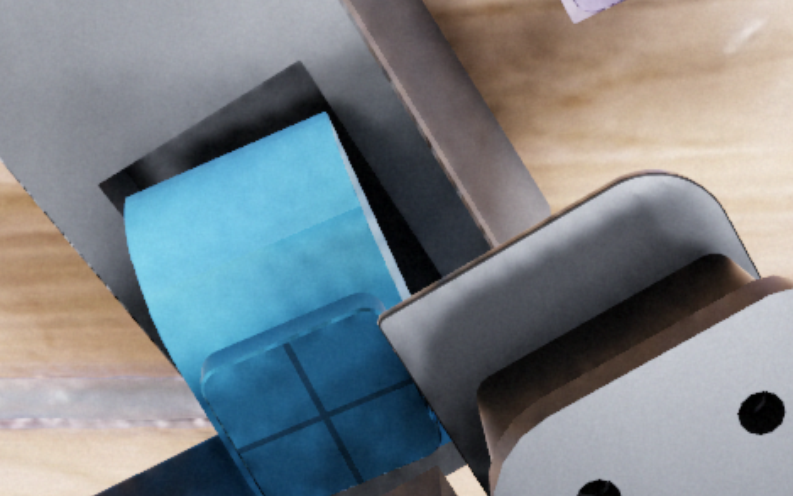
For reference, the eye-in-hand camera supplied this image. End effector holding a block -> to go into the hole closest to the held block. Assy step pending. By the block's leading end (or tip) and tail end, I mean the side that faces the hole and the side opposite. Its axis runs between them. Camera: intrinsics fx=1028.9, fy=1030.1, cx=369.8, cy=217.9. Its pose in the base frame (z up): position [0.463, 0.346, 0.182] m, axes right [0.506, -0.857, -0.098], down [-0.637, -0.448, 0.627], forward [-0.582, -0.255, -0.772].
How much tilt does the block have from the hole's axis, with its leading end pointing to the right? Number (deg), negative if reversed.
0

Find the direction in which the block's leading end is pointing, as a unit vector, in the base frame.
[-0.31, 0.06, -0.95]

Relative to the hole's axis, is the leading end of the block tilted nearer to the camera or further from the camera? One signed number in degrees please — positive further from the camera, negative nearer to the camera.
-1

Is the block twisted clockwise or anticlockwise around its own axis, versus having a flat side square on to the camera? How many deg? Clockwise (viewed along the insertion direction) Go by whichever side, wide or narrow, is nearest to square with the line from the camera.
anticlockwise, 19 degrees

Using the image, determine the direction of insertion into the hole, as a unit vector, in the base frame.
[-0.31, 0.05, -0.95]

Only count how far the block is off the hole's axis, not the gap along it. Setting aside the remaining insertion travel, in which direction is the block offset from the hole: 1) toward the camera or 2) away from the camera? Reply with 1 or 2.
2

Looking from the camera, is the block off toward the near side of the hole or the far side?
Far side

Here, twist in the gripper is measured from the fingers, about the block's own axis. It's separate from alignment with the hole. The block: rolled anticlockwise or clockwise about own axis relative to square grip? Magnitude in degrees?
clockwise, 8 degrees

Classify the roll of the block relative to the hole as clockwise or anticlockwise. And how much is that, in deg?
clockwise, 8 degrees

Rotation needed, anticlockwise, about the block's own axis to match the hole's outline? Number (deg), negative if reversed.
8
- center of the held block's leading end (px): (293, 285)
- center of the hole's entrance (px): (292, 254)
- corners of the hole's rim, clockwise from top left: (97, 185), (300, 59), (468, 317), (286, 420)
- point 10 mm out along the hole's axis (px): (295, 285)
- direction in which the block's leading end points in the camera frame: [-0.12, -0.42, 0.90]
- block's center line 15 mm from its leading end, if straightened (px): (297, 336)
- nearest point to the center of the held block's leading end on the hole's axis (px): (293, 268)
